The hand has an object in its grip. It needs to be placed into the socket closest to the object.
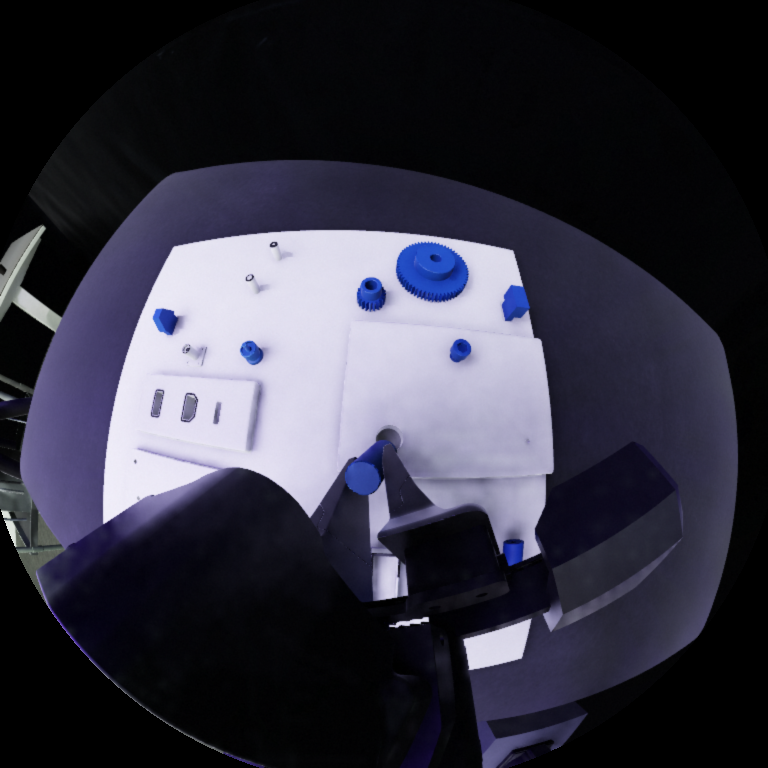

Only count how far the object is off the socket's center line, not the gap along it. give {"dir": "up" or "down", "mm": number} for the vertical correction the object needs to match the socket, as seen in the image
{"dir": "up", "mm": 9.1}
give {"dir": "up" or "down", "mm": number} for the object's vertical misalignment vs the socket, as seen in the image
{"dir": "down", "mm": 9.1}
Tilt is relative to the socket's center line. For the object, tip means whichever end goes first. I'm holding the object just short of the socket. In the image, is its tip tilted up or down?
Up
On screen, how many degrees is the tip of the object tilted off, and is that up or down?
17°, up
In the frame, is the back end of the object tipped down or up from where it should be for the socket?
down
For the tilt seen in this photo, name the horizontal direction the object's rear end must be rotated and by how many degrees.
Right, 13°
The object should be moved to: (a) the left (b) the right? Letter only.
b
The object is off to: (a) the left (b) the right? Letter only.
a
